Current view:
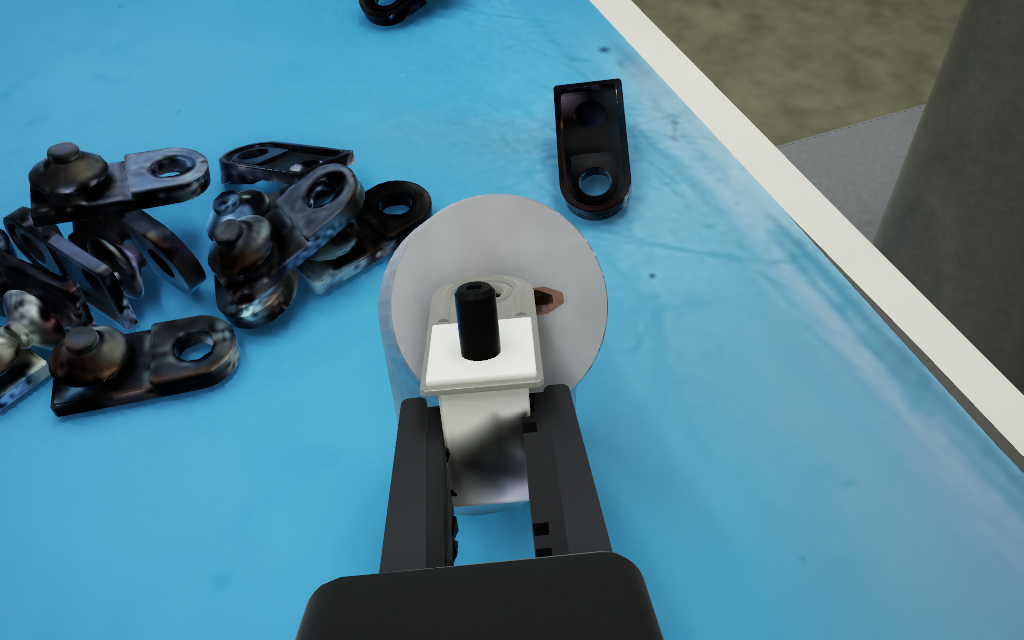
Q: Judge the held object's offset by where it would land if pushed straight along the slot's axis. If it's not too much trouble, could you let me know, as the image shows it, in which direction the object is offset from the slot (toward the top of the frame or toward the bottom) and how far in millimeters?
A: Toward the top of the frame, 4.9 mm
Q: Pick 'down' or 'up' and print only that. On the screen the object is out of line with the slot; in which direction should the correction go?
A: down
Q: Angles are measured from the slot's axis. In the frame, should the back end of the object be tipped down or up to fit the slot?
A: up
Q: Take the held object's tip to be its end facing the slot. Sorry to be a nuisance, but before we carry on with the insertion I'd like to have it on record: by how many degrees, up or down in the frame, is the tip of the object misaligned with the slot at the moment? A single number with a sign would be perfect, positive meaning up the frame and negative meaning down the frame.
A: +25°
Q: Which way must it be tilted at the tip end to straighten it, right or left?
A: left
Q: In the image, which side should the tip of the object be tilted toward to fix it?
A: Left
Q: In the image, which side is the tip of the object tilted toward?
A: Right
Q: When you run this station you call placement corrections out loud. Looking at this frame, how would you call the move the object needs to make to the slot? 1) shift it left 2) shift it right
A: 2
